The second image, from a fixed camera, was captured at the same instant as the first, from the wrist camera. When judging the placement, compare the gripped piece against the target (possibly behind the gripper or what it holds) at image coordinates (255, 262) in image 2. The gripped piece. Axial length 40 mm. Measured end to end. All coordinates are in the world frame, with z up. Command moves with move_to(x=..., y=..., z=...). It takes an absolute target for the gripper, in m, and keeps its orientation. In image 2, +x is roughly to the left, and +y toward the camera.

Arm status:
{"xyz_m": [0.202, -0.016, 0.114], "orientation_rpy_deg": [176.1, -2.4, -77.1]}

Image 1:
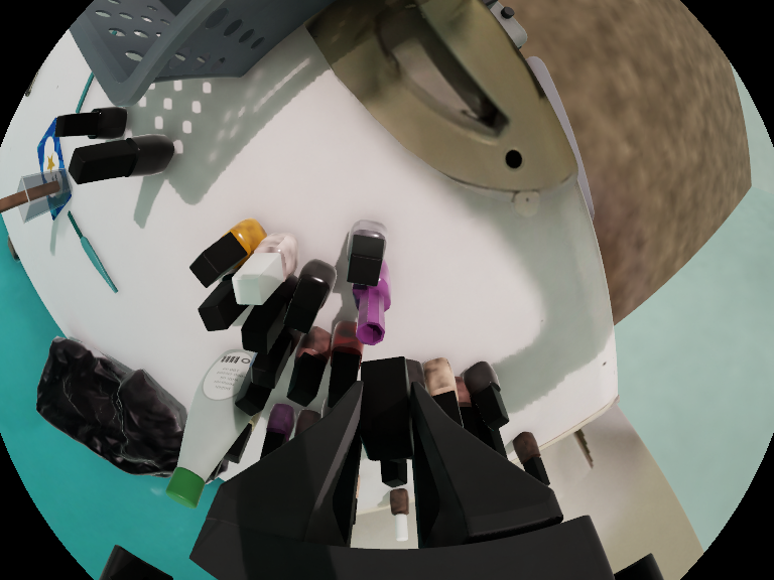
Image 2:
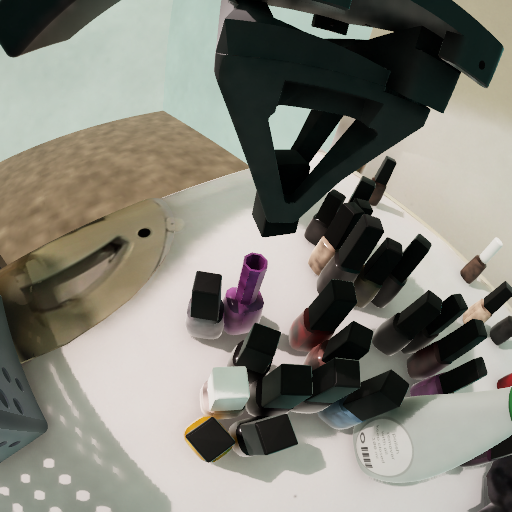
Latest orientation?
[176.1, -2.4, -77.1]
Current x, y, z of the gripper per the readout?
[0.202, -0.016, 0.114]
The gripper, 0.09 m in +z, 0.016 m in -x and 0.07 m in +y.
move_to(x=0.186, y=0.054, z=0.204)
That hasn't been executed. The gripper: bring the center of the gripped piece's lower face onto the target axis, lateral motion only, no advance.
move_to(x=0.206, y=-0.007, z=0.114)
